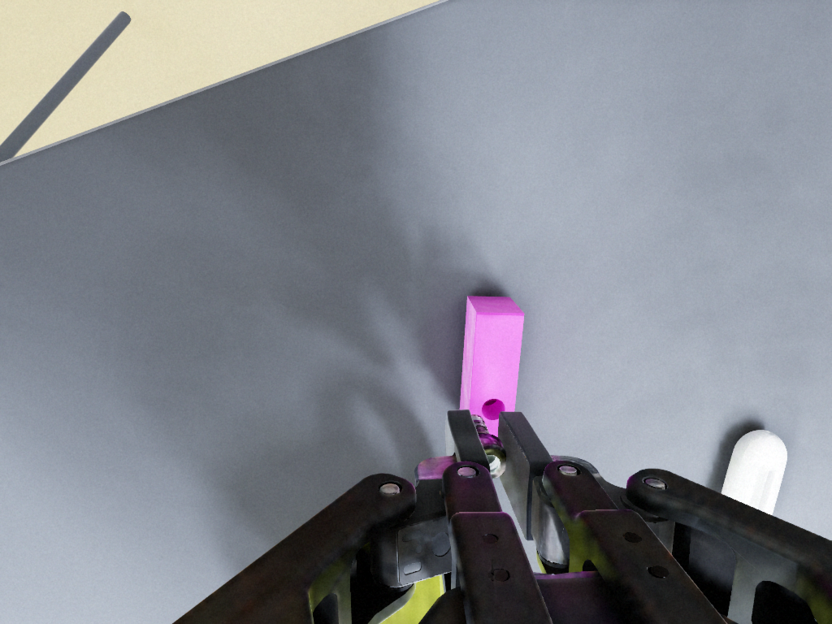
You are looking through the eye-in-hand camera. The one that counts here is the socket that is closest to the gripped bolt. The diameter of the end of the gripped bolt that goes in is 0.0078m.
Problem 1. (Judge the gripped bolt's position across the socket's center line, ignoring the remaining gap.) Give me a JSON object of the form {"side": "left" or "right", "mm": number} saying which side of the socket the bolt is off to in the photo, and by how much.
{"side": "left", "mm": 8.5}

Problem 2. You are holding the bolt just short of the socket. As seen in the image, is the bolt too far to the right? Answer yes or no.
No
